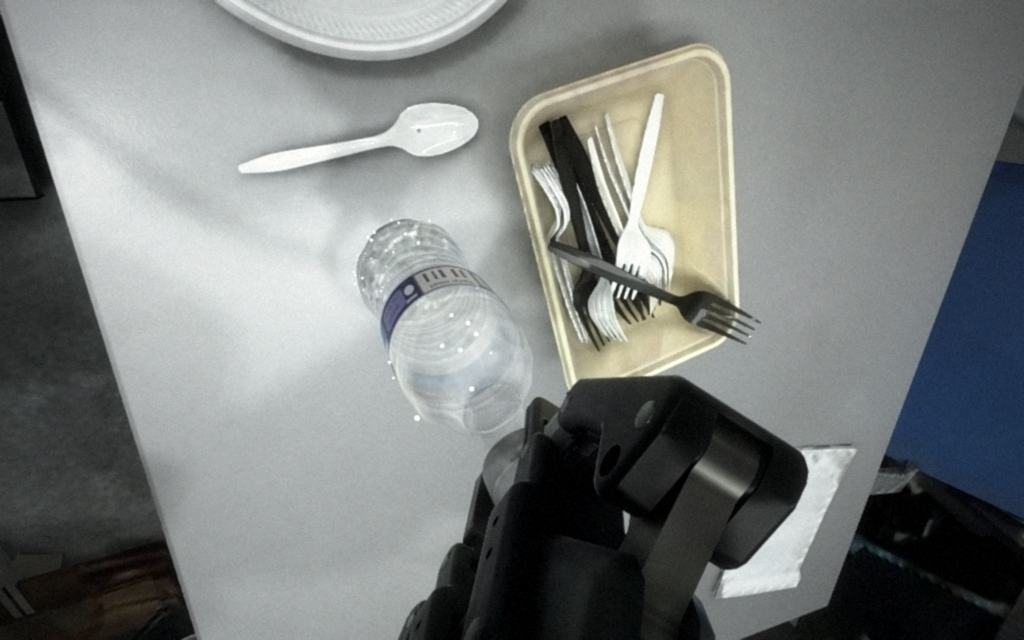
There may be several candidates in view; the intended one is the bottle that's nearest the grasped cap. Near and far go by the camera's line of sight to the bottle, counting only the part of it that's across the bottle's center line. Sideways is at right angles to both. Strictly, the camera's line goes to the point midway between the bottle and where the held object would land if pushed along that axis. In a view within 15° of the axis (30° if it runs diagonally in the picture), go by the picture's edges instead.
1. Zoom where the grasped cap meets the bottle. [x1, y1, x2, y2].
[430, 370, 590, 530]
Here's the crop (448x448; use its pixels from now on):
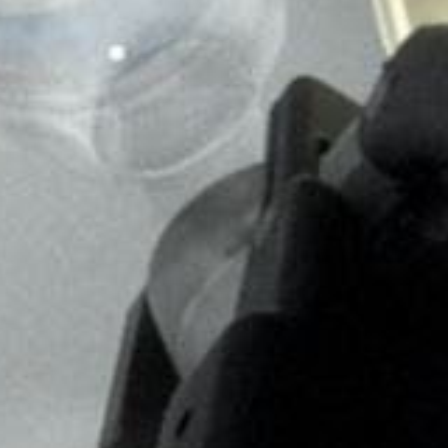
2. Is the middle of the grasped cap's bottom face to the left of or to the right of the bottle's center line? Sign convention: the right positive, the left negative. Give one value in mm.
+0.2
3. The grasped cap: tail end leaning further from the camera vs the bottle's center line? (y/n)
yes
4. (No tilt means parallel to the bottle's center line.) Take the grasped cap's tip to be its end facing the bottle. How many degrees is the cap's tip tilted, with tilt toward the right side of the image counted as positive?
2°
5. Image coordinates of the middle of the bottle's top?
(199,151)
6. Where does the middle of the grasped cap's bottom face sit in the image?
(260,252)
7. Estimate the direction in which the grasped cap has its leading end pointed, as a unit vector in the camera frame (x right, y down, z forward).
[-0.33, -0.46, 0.82]
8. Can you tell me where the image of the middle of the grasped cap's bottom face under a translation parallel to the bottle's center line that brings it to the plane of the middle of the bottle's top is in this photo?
(200,150)
